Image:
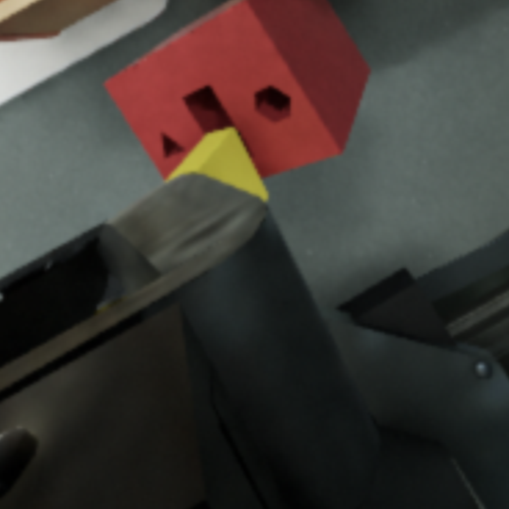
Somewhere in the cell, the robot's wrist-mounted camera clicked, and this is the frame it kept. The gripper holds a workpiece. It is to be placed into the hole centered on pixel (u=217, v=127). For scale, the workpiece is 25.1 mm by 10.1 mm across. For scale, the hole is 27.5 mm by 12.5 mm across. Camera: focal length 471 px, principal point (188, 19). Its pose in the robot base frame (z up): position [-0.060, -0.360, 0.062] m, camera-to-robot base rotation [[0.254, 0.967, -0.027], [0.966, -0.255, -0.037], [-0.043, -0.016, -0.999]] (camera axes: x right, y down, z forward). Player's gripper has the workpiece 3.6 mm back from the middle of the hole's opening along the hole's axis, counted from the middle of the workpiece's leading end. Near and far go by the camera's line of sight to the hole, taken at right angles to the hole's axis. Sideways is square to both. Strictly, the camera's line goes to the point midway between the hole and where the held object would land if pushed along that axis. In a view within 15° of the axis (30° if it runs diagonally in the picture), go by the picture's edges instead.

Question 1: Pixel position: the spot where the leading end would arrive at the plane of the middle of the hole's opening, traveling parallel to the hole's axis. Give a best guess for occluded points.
(243, 156)
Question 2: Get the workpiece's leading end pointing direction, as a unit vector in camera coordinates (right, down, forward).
[0.48, -0.30, 0.82]
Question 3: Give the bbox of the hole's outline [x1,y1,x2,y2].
[181, 84, 255, 168]
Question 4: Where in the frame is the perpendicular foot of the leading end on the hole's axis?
(212, 132)
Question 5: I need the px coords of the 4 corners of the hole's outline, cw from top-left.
(181, 97), (209, 84), (255, 157), (225, 168)
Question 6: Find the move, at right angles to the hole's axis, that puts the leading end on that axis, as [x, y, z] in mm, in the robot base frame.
[-10.9, -5.6, -0.6]
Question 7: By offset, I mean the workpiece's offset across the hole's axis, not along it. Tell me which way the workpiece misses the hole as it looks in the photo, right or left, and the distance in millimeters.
Right, 12 millimeters
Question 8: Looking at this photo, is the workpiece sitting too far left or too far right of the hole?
It's sitting too far right.
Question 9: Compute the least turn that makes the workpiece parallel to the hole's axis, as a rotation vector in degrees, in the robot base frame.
[-1, 0, 0]
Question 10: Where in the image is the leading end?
(239, 162)
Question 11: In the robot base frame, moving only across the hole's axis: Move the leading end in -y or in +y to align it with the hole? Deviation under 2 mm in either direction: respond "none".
-y
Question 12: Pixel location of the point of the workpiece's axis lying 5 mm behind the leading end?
(232, 171)
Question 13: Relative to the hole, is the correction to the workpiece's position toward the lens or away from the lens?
Toward the lens
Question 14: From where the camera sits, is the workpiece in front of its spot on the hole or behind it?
behind
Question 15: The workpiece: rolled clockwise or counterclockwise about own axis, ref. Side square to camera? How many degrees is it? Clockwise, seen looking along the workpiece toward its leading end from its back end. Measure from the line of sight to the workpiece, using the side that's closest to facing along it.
clockwise, 34.3°
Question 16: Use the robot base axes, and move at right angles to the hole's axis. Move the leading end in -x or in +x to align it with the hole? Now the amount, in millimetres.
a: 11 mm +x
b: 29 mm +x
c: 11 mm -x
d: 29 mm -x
c
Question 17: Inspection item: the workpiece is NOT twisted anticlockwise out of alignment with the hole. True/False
True
